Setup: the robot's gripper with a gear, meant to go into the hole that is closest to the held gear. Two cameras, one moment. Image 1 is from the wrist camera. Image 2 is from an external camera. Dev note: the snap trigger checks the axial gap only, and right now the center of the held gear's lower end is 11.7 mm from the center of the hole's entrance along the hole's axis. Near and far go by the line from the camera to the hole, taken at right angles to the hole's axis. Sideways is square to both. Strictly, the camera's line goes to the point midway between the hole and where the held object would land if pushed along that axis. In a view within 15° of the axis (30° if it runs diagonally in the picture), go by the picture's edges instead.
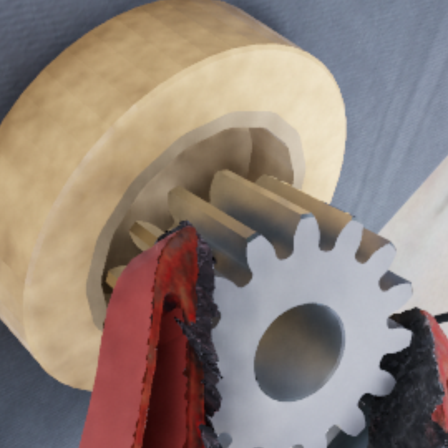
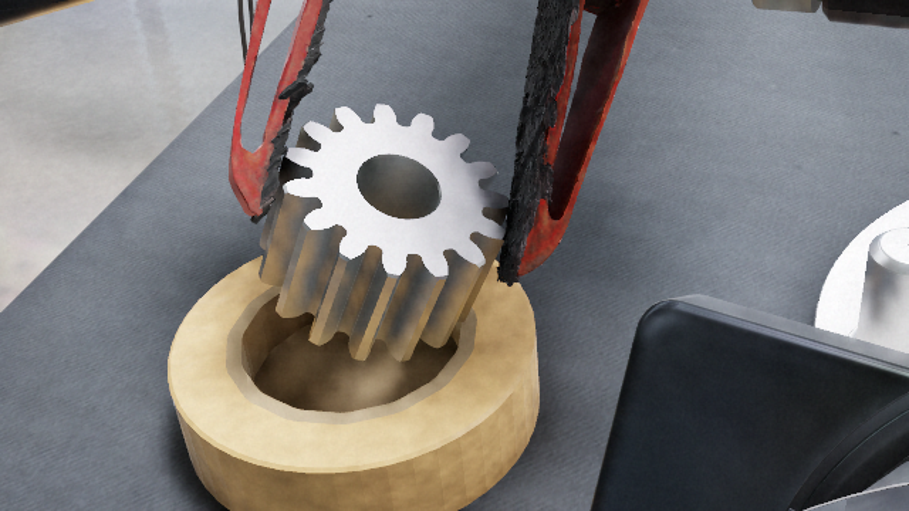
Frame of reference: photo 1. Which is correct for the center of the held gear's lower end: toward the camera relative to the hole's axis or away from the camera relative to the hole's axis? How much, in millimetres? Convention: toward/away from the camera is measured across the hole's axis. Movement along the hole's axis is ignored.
2.5 mm toward

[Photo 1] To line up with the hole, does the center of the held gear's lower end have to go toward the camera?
no

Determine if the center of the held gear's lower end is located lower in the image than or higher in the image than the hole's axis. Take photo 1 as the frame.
lower

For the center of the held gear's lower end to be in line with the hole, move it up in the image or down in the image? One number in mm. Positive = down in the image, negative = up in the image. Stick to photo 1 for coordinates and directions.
-5.5

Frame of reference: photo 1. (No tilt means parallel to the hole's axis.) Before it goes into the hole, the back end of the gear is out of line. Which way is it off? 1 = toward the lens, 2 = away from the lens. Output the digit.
1

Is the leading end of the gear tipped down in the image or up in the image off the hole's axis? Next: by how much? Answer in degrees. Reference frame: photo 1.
3 degrees down
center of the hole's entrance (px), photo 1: [203, 234]
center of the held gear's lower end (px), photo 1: [220, 291]
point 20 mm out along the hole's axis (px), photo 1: [279, 300]
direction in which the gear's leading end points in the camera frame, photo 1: [-0.48, -0.33, 0.81]
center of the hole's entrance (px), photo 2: [351, 334]
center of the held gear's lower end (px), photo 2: [366, 273]
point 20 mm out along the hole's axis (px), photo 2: [336, 253]
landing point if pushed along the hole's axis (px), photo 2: [373, 319]
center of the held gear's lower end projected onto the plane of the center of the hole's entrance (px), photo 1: [177, 252]
